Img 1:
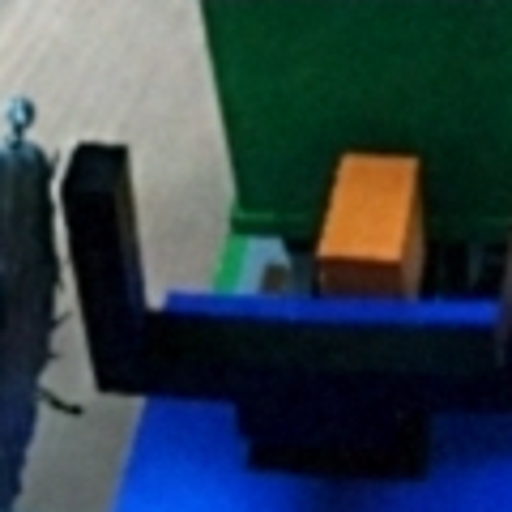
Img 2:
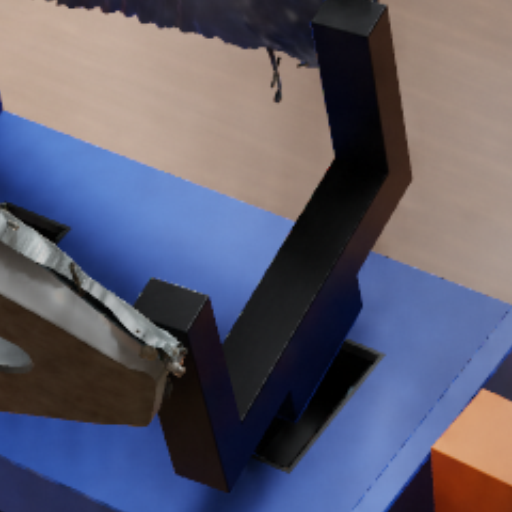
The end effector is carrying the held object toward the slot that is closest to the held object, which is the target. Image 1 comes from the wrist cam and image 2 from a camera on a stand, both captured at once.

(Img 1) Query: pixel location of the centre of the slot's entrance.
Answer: (339, 440)
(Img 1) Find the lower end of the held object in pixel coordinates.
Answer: (316, 425)
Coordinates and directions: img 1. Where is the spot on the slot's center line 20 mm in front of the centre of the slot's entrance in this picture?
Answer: (324, 347)
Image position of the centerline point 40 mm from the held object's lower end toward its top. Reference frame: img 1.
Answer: (325, 201)
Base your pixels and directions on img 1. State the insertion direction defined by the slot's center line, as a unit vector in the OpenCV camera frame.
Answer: [0.07, 0.83, 0.55]
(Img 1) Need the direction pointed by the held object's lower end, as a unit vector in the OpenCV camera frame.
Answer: [-0.06, 0.84, 0.55]
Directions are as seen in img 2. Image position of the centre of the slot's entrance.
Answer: (299, 397)
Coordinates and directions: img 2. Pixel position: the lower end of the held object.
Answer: (305, 363)
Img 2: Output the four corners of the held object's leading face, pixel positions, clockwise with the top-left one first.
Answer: (312, 300), (362, 316), (298, 428), (247, 411)
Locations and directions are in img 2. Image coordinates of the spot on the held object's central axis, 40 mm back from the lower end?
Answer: (264, 170)
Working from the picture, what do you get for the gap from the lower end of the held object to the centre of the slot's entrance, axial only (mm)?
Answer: 4 mm
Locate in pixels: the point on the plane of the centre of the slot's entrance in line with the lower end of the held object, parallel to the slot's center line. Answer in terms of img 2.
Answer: (307, 383)
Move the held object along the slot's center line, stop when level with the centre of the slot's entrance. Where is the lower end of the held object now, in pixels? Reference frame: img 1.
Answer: (319, 442)
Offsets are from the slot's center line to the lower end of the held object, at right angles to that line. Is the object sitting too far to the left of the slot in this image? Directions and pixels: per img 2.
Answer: No
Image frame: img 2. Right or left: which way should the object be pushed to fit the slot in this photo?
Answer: It should be pushed to the left.
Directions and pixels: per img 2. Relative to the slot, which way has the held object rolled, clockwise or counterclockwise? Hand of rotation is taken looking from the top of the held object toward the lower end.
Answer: Counterclockwise
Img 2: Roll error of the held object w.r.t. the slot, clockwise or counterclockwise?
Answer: Counterclockwise
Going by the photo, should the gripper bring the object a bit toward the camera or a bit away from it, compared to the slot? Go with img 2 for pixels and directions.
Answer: A bit toward the camera, 2 mm.
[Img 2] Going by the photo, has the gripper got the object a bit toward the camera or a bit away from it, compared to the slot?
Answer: A bit away from the camera, 2 mm.
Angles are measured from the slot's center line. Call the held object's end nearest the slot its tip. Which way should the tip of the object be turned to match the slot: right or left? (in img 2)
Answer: Left
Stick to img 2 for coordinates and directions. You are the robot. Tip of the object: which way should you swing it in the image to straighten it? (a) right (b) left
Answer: b
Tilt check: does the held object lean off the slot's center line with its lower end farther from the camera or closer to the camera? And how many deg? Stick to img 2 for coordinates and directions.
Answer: Farther, 6.5°
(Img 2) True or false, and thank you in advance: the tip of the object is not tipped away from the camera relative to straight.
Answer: False
